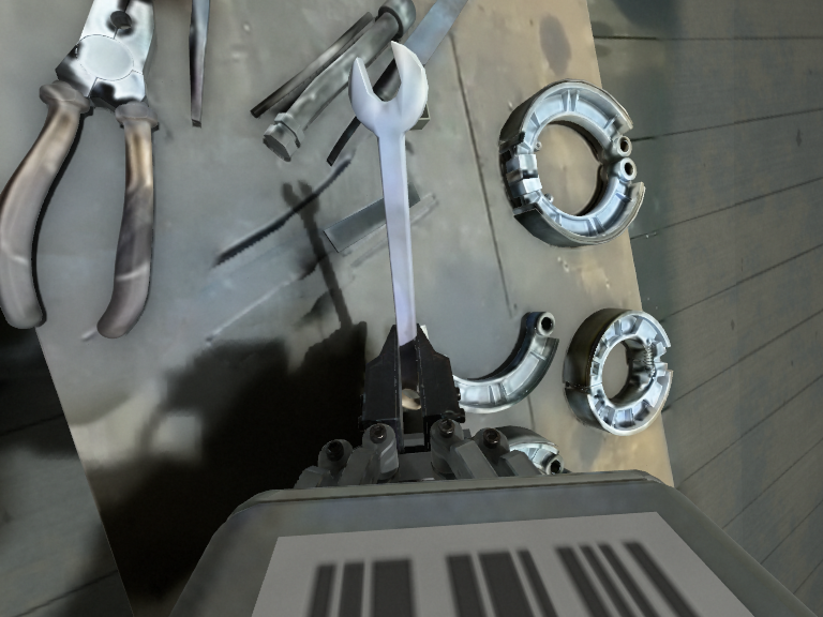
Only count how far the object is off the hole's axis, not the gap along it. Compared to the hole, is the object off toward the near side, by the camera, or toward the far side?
Toward the far side, 1.6 mm.
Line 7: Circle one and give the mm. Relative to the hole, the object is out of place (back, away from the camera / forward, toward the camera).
Back, away from the camera, 1.6 mm
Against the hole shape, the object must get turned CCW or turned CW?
CCW
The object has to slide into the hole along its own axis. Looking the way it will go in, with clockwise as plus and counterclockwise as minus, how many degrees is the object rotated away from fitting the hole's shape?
+18°
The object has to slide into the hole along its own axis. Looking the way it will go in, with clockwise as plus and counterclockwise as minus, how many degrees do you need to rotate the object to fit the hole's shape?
-18°
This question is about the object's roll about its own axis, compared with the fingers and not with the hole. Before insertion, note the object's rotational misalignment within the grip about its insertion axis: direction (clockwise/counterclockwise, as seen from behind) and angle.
Clockwise, 17°
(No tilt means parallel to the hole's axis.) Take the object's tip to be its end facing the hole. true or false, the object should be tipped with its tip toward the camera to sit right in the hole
true
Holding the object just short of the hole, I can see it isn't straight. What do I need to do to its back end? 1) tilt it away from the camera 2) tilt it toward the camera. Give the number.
1
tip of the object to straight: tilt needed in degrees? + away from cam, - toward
-9°
